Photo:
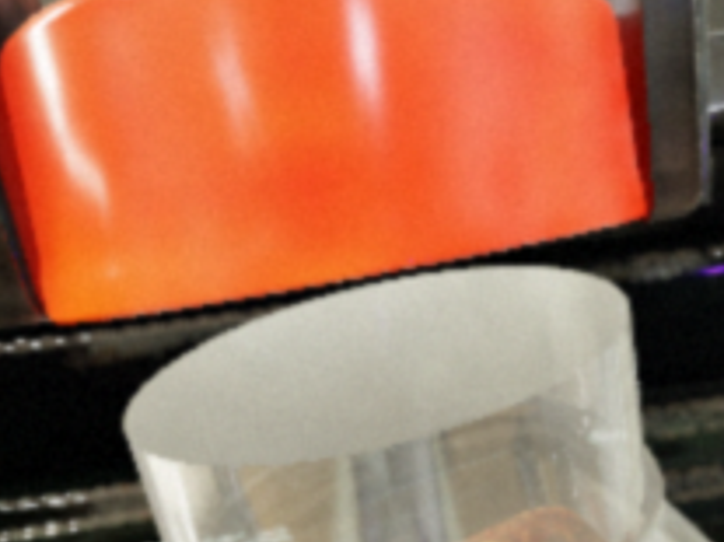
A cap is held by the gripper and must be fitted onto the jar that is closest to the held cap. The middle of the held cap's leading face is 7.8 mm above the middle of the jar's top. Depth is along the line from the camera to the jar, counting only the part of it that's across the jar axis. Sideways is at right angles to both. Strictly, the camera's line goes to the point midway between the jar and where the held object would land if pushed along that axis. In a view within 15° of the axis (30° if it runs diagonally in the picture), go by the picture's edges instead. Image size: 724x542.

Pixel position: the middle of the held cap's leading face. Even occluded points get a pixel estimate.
[386, 263]
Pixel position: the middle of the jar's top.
[399, 333]
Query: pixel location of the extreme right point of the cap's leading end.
[632, 221]
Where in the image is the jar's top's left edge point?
[130, 392]
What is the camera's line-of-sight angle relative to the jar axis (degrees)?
72°
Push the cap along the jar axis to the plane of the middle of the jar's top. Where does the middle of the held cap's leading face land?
[401, 332]
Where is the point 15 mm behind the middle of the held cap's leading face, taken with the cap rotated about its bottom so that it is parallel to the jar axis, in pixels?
[357, 119]
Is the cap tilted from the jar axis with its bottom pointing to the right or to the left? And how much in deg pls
left, 1°
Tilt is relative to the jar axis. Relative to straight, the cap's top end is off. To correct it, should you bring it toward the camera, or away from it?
toward
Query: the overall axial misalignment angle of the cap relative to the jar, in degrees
11°
